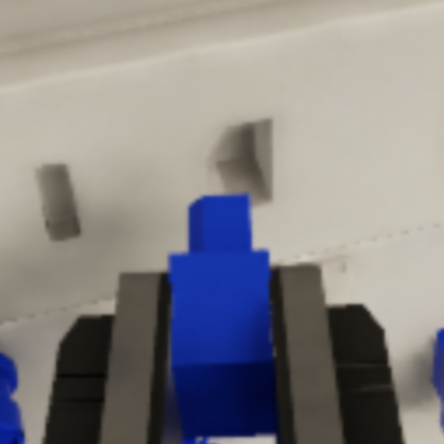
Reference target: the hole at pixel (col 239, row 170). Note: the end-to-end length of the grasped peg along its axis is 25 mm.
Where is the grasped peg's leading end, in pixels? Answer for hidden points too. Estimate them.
(221, 230)
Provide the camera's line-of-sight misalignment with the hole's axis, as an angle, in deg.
49°
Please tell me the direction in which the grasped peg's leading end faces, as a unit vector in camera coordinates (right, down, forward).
[-0.04, -0.84, 0.54]
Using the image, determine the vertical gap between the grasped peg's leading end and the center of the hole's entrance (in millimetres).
17.0 mm
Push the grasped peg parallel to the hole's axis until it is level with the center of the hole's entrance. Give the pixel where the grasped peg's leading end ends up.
(192, 140)
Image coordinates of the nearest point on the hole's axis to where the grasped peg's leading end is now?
(269, 257)
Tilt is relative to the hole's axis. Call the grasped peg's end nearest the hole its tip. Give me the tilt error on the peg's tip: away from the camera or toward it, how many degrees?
Toward the camera, 4°
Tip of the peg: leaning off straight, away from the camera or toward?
Toward
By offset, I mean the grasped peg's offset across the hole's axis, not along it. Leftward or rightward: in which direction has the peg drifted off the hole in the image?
Leftward
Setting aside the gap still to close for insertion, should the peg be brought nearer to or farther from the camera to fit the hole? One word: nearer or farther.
farther
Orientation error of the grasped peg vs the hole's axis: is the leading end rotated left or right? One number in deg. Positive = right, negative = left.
+14
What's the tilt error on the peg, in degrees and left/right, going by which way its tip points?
14° right
